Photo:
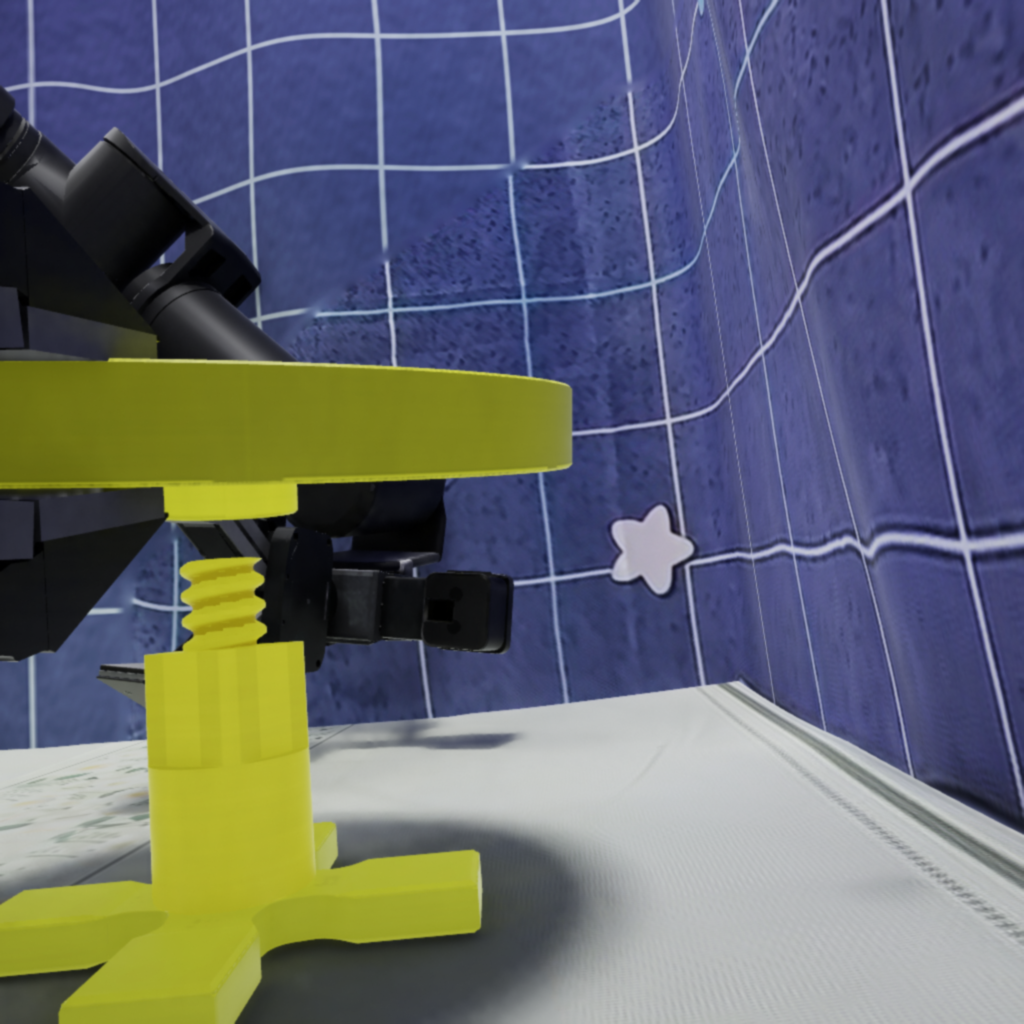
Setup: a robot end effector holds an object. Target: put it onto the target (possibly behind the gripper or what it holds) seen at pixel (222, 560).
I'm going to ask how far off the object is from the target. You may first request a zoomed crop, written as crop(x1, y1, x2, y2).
crop(70, 370, 380, 680)
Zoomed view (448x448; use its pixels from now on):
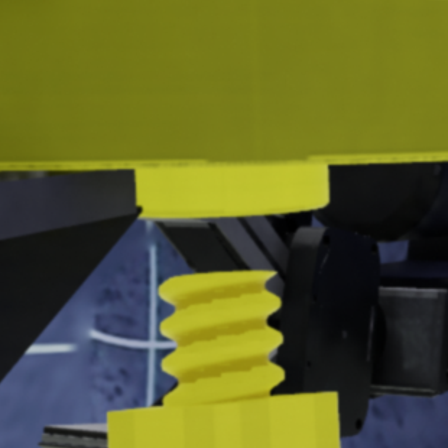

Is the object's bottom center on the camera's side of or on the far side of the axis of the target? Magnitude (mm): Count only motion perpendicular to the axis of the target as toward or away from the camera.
Unclear from this view: probably between 11.0 mm to the camera's side and 6.0 mm to the far side. A closer look or another angle would help.

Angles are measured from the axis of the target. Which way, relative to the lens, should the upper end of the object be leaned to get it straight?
Away from the lens

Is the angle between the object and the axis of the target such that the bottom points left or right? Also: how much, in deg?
1° left

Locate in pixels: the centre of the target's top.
[220, 275]

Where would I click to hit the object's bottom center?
[218, 207]

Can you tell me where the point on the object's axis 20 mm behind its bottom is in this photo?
[214, 102]

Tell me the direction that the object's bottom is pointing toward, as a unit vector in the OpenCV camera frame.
[0.00, 1.00, 0.09]

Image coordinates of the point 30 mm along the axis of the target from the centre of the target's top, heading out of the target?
[213, 120]

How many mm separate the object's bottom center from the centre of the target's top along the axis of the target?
13.1 mm

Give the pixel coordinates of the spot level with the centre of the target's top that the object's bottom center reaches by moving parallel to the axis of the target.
[221, 275]

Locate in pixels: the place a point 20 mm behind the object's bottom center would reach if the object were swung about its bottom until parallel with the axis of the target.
[213, 104]
